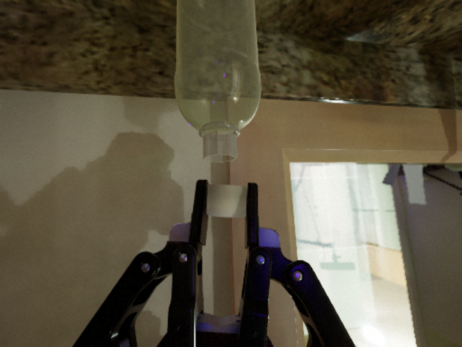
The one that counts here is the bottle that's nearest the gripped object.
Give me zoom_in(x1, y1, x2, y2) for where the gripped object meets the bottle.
zoom_in(180, 140, 280, 240)
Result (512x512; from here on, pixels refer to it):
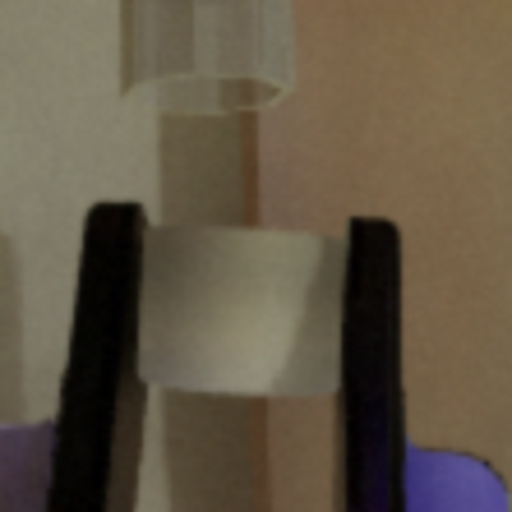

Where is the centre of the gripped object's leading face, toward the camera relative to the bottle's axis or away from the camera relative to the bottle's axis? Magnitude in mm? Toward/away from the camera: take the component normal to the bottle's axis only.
Hard to tell from this view: probably between 2.0 mm toward and 9.0 mm away. I'd look again from closer, or from another side.

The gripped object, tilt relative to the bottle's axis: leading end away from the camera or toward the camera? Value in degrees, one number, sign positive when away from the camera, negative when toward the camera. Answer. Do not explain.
-2

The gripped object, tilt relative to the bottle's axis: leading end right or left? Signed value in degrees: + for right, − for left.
5

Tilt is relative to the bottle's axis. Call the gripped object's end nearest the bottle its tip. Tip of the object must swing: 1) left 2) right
1

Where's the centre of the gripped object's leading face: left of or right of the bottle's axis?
right

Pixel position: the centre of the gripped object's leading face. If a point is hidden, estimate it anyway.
(247, 236)

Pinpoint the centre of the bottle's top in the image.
(207, 94)

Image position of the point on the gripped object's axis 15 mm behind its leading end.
(240, 353)

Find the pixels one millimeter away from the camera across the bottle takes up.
1.9

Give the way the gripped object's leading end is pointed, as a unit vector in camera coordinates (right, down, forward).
[0.06, -0.99, 0.14]

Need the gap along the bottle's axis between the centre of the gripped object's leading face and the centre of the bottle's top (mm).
18.4 mm

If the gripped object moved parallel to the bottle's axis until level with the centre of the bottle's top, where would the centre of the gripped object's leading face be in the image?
(242, 99)
